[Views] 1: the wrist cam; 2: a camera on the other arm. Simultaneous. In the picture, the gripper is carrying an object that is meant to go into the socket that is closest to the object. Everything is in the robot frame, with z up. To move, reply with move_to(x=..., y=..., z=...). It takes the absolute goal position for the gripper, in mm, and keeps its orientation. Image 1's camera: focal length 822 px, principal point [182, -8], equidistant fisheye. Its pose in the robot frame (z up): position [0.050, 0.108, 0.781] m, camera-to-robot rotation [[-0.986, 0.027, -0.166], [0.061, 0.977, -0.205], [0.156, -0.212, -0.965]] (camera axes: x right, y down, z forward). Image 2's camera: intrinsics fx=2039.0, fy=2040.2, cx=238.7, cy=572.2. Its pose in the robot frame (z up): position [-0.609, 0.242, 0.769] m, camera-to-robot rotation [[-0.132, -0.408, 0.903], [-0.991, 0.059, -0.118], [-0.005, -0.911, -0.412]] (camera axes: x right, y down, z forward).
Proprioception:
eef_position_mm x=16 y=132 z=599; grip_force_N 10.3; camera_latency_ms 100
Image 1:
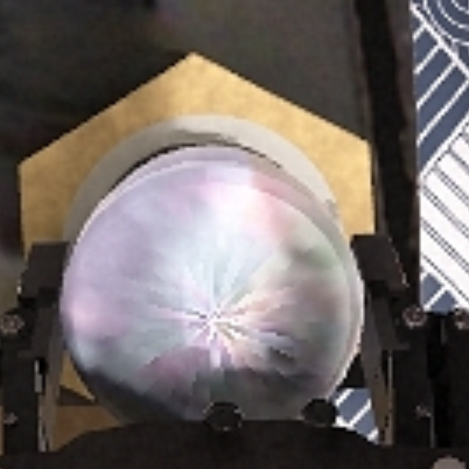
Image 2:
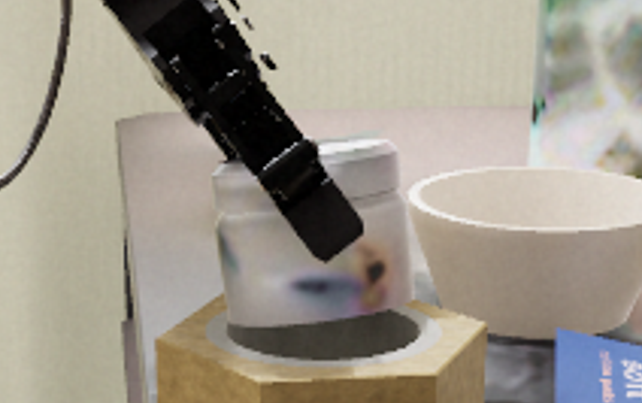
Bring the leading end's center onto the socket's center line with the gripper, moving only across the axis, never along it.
move_to(x=15, y=132, z=599)

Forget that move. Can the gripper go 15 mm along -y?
move_to(x=16, y=117, z=599)
